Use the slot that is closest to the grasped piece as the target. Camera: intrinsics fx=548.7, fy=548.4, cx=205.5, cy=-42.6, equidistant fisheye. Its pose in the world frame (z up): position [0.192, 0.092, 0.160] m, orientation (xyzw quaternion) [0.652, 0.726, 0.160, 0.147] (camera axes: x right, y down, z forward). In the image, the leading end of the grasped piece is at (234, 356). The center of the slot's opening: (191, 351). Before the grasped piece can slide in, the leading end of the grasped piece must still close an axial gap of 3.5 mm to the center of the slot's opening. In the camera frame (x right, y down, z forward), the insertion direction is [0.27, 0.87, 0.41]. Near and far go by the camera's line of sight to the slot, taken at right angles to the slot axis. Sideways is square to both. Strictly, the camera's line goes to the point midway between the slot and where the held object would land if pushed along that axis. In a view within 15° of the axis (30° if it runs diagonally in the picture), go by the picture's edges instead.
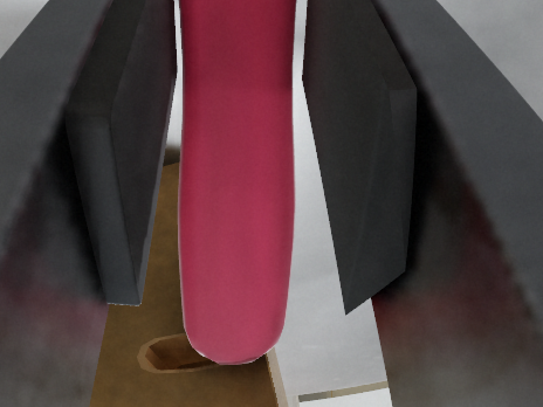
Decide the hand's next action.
Tilt the grasped piece's back end 17 deg left, pivoting on its leading end. Shift the grasped piece 7.1 mm left and 9.0 mm away from the camera. Then guide it straight in.
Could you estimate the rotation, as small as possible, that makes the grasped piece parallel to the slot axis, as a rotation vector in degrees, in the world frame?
[-3, 8, 15]
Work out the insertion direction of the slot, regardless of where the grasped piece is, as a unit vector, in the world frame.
[0.93, 0.37, 0.00]
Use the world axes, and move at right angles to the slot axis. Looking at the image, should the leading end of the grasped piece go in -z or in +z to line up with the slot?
-z
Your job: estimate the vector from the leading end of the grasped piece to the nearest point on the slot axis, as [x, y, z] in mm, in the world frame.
[4.0, -10.0, -4.1]
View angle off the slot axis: 29 deg
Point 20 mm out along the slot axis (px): (162, 314)
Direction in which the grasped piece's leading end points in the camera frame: [0.02, 0.96, 0.28]
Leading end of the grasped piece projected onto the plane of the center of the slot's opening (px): (237, 361)
